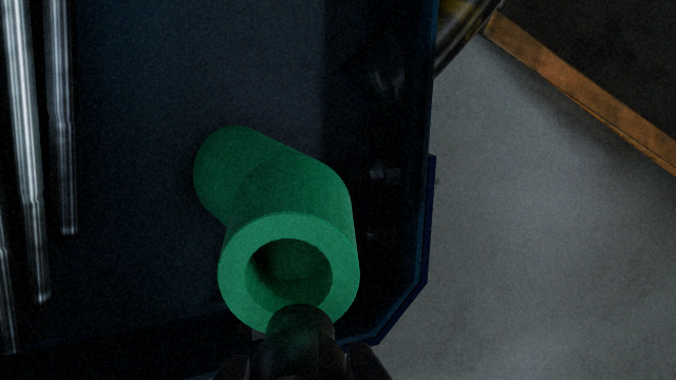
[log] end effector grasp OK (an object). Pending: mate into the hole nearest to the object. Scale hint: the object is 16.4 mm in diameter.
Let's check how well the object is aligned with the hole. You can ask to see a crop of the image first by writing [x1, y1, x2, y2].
[160, 130, 410, 380]
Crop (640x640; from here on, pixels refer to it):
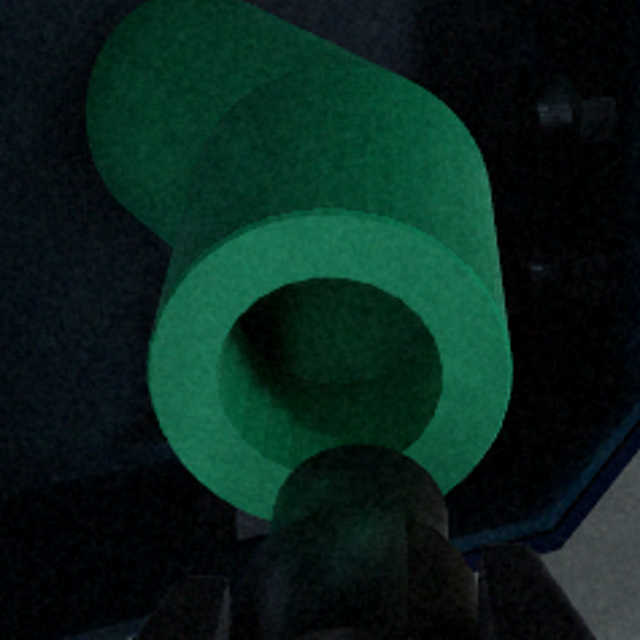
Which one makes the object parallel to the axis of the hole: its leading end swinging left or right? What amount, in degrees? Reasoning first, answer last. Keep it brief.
Leading end at (360, 515)
10 mm back along its center line: (357, 598)
If it were straight, that would be at (357, 600)
The difference has a component of 0.6 px left
At about 14.97 px/mm, that's 0.6 / 14.97 = 0.0 mm
Its tail end leans asin(0.0 / 10) = 0° that way
Final answer: 0°
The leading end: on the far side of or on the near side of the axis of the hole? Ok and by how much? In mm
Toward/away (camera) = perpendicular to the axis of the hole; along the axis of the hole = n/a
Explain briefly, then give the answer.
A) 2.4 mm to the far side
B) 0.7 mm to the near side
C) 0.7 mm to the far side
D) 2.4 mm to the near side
Leading end at (360, 515), hole at (330, 378)
Gap along the axis ≈ 15.4 mm
Pushed straight in, it lands at (363, 406)
Its miss has a component of 26.3 px to the far side
Scale that way ≈ 10.98 px/mm
Offset = 26.3 / 10.98 = 2.4 mm
Final answer: A
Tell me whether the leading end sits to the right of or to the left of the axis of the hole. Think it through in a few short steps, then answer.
Leading end at (360, 515), hole at (330, 378)
Gap along the axis ≈ 15.4 mm
Pushed straight in, it lands at (363, 406)
Its miss has a component of 34.4 px right
Scale that way ≈ 12.57 px/mm
Offset = 34.4 / 12.57 = 2.7 mm
Final answer: Right
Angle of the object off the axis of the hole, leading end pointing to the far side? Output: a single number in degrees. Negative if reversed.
1
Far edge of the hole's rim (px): (326, 475)
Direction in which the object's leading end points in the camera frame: [-0.03, -0.37, 0.93]
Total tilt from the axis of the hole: 1°
